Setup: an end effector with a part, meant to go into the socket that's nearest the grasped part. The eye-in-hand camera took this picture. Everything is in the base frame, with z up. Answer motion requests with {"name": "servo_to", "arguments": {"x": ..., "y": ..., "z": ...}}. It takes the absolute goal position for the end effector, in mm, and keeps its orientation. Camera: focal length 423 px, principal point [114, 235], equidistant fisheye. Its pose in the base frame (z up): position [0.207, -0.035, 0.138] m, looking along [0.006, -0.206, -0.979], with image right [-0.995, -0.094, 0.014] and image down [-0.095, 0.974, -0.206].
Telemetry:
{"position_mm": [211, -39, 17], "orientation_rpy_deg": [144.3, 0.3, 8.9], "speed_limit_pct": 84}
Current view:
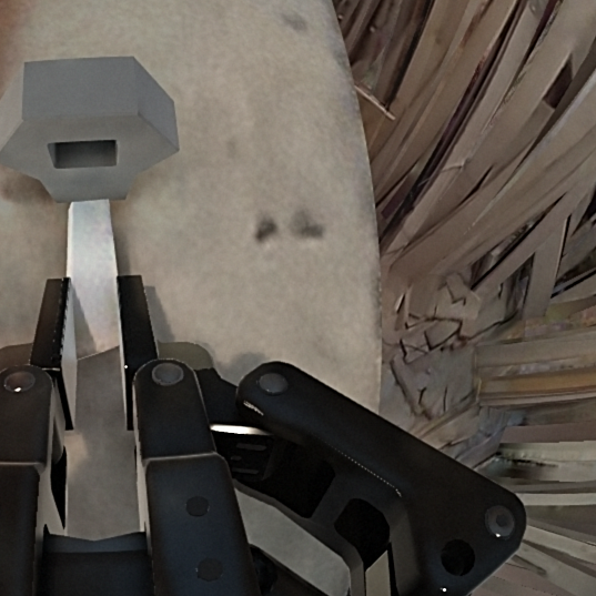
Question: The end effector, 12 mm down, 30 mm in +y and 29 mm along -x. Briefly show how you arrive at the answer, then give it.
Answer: Now at [211, -39, 17]
Move by [-29, 30, -12]
x: 211 - 29 = 182
y: -39 + 30 = -9
z: 17 - 12 = 5
=> {"name": "servo_to", "arguments": {"x": 182, "y": -9, "z": 5}}
